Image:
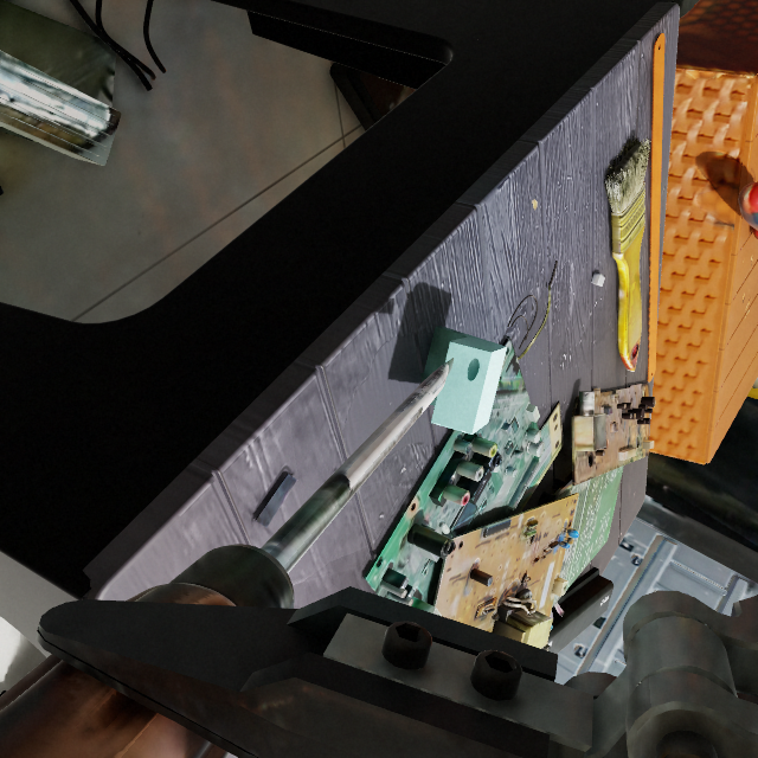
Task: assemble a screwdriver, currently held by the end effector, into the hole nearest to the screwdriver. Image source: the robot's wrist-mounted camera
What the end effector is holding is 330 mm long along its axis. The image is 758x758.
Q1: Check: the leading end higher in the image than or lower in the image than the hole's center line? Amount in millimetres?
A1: Higher, 2.9 mm

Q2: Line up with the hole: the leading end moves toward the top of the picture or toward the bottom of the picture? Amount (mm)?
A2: Down, 2.9 mm

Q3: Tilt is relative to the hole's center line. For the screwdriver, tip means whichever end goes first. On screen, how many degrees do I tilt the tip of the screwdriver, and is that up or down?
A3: 5.7°, down

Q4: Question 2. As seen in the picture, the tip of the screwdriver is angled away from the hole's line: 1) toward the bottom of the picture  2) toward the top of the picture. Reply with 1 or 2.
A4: 2

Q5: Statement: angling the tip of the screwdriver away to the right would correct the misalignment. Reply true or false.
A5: true

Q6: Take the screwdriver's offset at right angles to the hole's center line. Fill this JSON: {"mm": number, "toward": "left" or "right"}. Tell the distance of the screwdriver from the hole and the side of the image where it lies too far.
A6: {"mm": 6.6, "toward": "left"}

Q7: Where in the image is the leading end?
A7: (451, 364)

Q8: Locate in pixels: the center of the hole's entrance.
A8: (473, 369)

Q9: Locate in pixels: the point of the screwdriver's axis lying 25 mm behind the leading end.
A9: (440, 376)

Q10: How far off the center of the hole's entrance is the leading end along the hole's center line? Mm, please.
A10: Can't tell exactly from nearly end-on: about 5 to 43 mm. A side view would settle it.

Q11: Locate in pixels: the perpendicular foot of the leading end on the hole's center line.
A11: (467, 371)

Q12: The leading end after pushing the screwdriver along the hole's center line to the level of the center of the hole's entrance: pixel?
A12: (457, 362)

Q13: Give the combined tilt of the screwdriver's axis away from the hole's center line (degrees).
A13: 7.0 degrees
